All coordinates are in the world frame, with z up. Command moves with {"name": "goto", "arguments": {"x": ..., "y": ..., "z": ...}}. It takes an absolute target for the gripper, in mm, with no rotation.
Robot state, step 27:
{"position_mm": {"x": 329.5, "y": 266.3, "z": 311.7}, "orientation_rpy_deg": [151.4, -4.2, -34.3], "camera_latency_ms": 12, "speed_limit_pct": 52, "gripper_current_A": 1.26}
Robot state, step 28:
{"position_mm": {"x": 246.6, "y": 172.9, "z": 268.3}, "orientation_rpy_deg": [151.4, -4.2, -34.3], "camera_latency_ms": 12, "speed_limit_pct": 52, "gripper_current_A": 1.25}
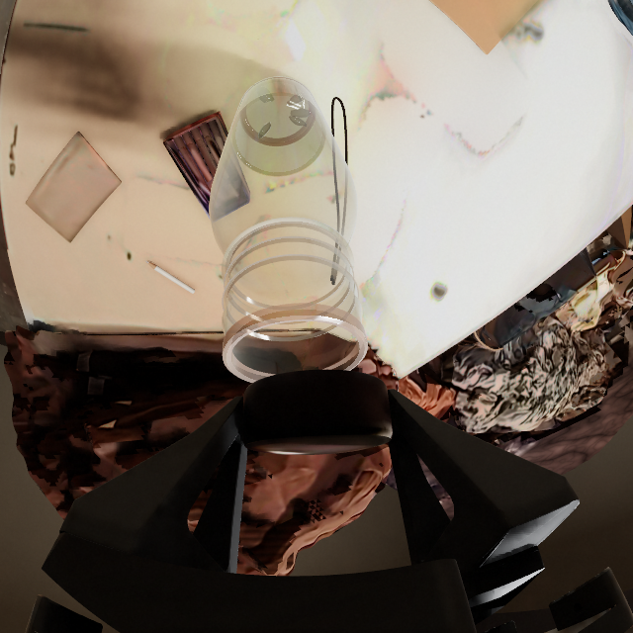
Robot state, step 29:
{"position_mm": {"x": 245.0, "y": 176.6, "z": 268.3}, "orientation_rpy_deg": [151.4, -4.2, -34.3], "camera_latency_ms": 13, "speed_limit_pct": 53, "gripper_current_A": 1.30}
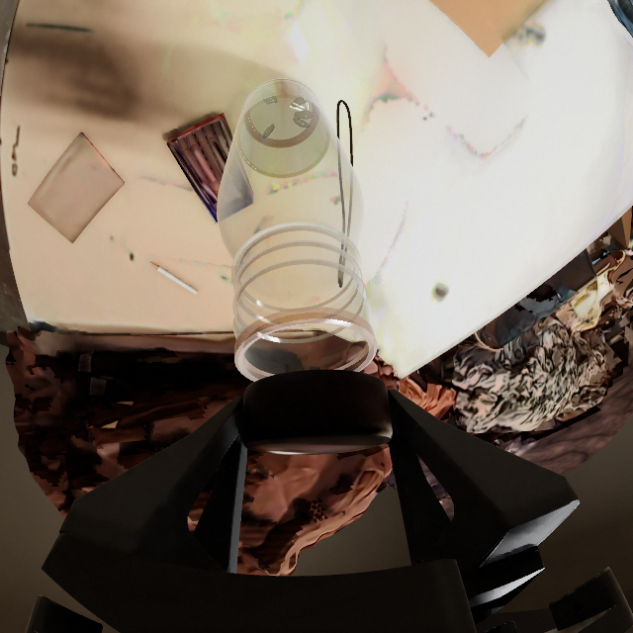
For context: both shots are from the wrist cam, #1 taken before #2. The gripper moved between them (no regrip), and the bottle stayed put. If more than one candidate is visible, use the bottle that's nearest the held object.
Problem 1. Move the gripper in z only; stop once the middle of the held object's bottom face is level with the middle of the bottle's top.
{"name": "goto", "arguments": {"x": 245.0, "y": 176.6, "z": 264.7}}
